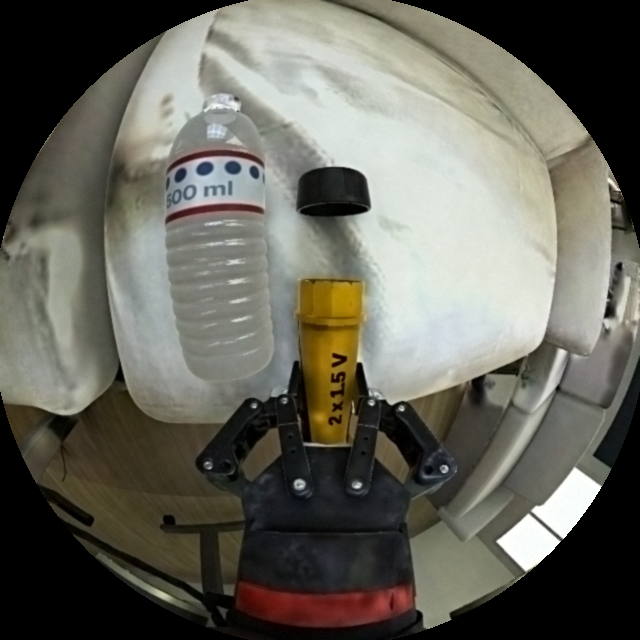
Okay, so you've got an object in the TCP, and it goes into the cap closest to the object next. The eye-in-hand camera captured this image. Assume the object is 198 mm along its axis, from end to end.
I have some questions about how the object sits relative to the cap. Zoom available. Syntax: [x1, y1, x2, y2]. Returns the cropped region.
[110, 140, 460, 490]
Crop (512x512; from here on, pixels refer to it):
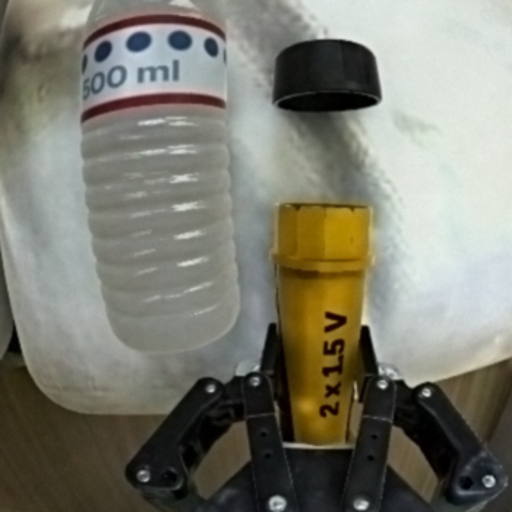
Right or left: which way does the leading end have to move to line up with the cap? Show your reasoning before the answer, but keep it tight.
Leading end at [323, 205], cap at [327, 103]
Gap along the axis ≈ 49.0 mm
Pushed straight in, it lands at [319, 101]
Its miss has a component of 7.5 px left
Scale that way ≈ 2.15 px/mm
Offset = 7.5 / 2.15 = 3.5 mm
=> right
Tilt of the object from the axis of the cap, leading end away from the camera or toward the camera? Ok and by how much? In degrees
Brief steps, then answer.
Leading end at [323, 205]
50 mm back along its center line: [320, 306]
If it were straight, that would be at [327, 304]
The difference has a component of 2.7 px toward the camera
At about 0.79 px/mm, that's 2.7 / 0.79 = 3.4 mm
Its back end leans asin(3.4 / 50) = 4° that way, so its leading end points away from the camera
=> away, 4 degrees
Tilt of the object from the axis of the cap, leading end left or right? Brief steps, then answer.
Leading end at [323, 205]
50 mm back along its center line: [320, 306]
If it were straight, that would be at [327, 304]
The difference has a component of 6.9 px left
At about 1.99 px/mm, that's 6.9 / 1.99 = 3.5 mm
Its back end leans asin(3.5 / 50) = 4° that way, so its leading end points right
=> right
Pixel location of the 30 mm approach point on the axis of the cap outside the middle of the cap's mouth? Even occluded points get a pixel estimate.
[329, 164]
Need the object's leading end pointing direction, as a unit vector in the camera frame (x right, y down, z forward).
[0.03, -0.98, -0.21]
